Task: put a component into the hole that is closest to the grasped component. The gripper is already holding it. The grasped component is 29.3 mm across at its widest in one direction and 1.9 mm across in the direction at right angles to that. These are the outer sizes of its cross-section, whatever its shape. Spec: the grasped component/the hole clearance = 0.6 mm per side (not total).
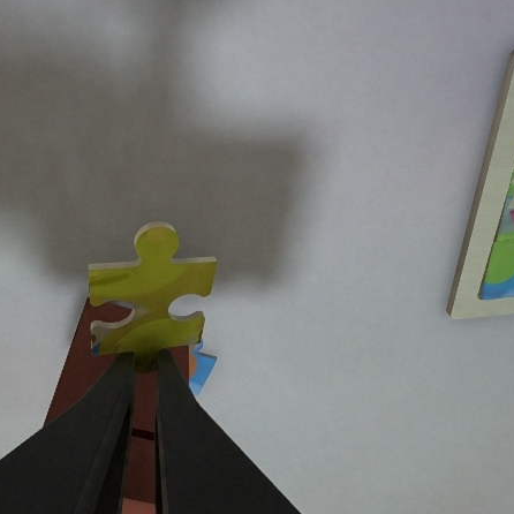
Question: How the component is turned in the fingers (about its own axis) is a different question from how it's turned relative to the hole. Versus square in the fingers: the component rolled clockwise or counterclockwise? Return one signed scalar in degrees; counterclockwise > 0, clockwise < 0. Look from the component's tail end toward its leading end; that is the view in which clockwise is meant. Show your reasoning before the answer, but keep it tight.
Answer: Across its leading end, its midline runs from (133, 371) to (157, 368)
Square in the fingers, that would run from (132, 369) to (157, 371)
So it's rolled about 13° counterclockwise
Final answer: 13
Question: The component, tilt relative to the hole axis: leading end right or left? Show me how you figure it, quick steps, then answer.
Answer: Leading end at (145, 370)
30 mm back along its center line: (152, 293)
If it were straight, that would be at (179, 289)
The difference has a component of 22.7 px left
At about 4.1 px/mm, that's 22.7 / 4.1 = 5.5 mm
Its tail end leans asin(5.5 / 30) = 11° that way, so its leading end points right
Final answer: Right
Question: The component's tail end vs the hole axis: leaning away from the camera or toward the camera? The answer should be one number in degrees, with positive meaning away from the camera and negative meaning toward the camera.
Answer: -9
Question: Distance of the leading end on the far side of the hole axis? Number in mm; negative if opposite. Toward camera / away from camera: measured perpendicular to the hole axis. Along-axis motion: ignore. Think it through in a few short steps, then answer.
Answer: Leading end at (145, 370), hole at (125, 430)
Gap along the axis ≈ 33.3 mm
Pushed straight in, it lands at (116, 438)
Its miss has a component of 11.1 px toward the camera
Scale that way ≈ 2.67 px/mm
Offset = 11.1 / 2.67 = 4.2 mm
Final answer: -4.2
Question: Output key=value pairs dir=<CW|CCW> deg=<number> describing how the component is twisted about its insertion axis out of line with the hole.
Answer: dir=CCW deg=16
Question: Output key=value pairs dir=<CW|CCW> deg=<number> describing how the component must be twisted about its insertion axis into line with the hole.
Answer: dir=CW deg=16
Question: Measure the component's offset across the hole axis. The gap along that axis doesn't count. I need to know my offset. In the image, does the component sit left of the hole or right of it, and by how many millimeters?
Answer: Left of it, 1.5 mm
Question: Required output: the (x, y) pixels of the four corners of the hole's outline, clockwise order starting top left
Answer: (81, 415), (168, 435), (168, 444), (79, 424)
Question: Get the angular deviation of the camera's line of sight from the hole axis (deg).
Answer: 37
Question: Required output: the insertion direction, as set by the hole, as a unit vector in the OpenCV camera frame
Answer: [-0.32, 0.80, 0.51]
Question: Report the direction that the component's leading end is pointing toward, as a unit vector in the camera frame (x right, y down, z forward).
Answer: [-0.10, 0.77, 0.63]
